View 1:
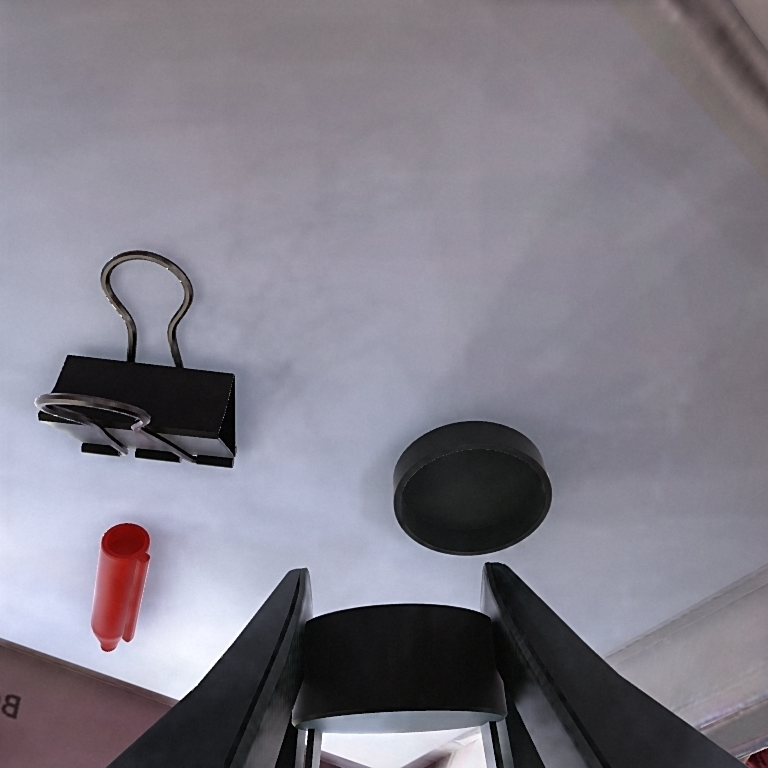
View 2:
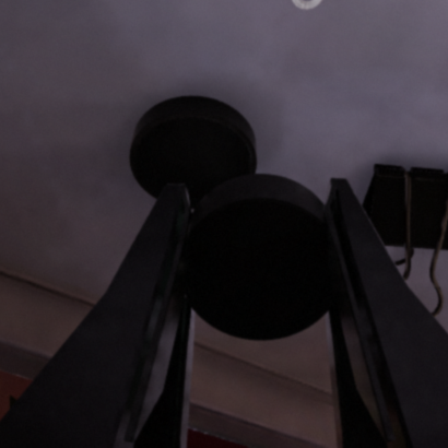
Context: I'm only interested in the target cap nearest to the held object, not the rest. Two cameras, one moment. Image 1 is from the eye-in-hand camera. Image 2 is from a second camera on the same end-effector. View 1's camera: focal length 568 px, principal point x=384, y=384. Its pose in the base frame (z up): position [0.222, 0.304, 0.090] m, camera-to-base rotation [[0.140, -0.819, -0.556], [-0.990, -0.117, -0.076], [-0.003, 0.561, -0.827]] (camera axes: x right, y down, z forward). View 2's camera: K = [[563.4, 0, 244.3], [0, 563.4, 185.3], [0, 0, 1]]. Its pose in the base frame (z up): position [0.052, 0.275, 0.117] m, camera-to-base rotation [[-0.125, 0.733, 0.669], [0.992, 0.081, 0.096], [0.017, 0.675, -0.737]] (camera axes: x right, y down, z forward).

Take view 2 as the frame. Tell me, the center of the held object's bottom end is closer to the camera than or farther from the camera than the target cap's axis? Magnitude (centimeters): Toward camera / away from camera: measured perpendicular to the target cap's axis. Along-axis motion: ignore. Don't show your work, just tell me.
closer, 0.15 cm

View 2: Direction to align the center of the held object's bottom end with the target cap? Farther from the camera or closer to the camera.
farther

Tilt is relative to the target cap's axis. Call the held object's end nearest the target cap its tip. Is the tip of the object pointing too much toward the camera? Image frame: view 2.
No

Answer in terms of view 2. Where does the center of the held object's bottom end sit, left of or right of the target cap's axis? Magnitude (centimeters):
right, 1.55 cm

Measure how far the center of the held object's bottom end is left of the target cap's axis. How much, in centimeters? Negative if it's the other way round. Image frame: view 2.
-1.55
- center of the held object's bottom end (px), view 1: x=395, y=629
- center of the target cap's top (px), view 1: x=472, y=505
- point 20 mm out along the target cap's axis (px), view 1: x=487, y=592
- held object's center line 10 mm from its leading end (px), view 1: x=398, y=700
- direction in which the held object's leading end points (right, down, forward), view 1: [-0.03, -0.81, 0.59]
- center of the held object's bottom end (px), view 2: x=260, y=241
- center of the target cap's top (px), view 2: x=193, y=165
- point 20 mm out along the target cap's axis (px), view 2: x=188, y=224
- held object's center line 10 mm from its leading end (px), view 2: x=260, y=266
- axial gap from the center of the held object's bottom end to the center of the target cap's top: 2.63 cm
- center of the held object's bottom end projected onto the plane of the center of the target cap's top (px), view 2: x=256, y=161
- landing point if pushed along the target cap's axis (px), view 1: x=393, y=507
